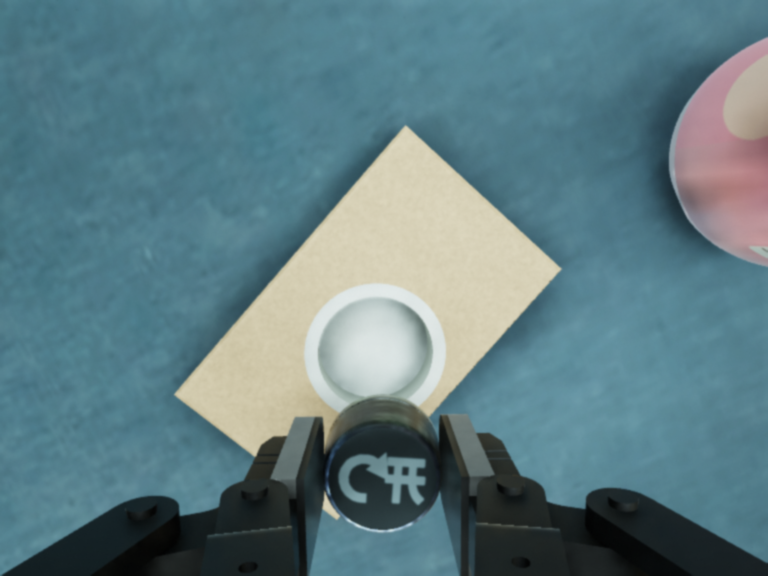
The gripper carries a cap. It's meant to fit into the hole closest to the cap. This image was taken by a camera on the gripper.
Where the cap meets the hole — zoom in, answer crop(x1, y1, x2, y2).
crop(250, 206, 620, 576)
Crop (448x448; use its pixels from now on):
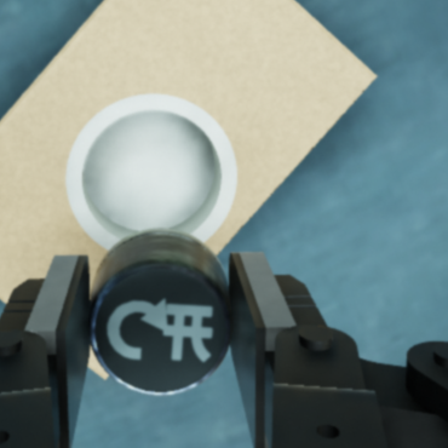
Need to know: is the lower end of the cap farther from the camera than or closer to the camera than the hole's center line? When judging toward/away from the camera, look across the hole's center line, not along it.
Farther
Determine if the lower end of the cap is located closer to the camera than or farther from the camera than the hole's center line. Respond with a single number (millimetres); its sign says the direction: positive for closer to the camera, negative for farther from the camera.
-20.1
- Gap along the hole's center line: 22.8 mm
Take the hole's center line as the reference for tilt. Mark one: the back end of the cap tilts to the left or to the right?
left
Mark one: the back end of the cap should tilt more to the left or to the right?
right
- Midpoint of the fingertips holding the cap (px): (159, 310)
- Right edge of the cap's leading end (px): (227, 279)
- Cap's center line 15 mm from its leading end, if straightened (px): (165, 322)
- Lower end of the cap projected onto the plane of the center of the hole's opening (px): (153, 256)
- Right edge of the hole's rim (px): (220, 163)
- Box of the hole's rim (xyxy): [82, 109, 221, 245]
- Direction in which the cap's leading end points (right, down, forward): [0.00, -0.15, 0.99]
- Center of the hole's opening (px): (152, 178)
